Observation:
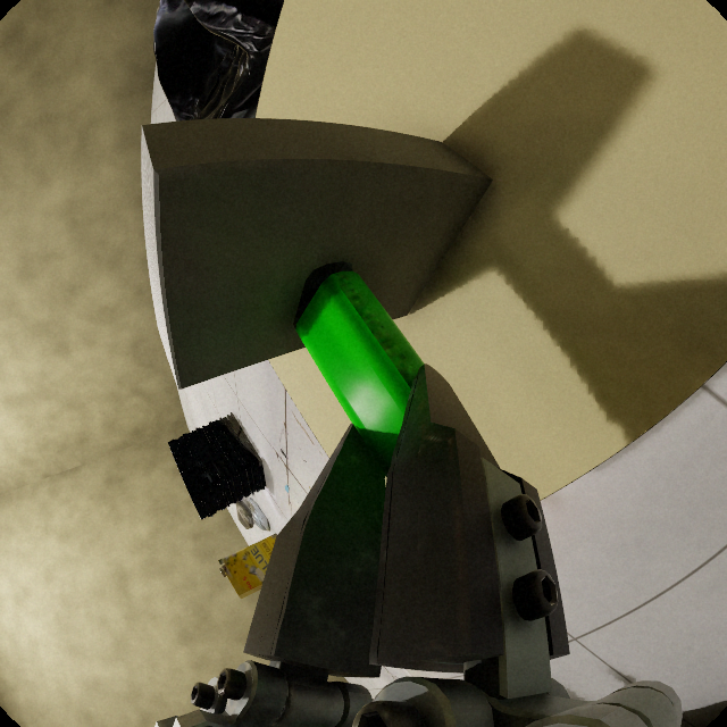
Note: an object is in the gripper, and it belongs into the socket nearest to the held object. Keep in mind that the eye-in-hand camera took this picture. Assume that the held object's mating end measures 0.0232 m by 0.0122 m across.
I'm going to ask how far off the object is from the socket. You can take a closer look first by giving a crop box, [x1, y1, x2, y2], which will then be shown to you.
[240, 190, 500, 450]
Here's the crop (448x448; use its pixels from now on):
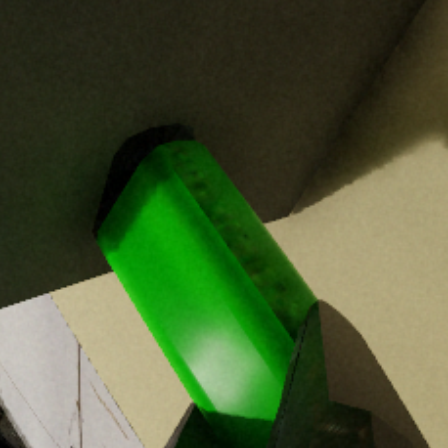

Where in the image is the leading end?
(148, 195)

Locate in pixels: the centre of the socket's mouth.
(142, 186)

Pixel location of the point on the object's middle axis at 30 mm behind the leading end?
(258, 357)

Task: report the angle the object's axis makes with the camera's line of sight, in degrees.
61.9°

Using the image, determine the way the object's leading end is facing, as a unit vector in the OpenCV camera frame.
[-0.54, -0.80, 0.28]

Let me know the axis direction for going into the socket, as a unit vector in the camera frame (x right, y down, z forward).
[-0.54, -0.78, 0.33]

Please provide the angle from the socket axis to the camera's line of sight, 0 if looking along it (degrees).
57.8°

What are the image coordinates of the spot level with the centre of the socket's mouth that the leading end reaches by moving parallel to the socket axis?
(138, 180)

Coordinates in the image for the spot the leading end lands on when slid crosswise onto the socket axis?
(152, 201)

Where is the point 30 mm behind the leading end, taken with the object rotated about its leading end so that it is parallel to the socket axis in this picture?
(259, 353)

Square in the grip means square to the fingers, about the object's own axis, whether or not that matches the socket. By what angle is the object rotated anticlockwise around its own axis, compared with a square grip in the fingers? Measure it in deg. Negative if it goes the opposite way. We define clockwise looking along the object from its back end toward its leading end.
10.8

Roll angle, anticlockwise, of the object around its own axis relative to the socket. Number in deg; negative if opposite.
-12.6

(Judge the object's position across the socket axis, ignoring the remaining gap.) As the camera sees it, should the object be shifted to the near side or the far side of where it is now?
the far side

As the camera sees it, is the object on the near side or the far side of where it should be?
the near side

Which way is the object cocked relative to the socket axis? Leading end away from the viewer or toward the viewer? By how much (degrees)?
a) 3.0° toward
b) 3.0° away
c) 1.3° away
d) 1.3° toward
a
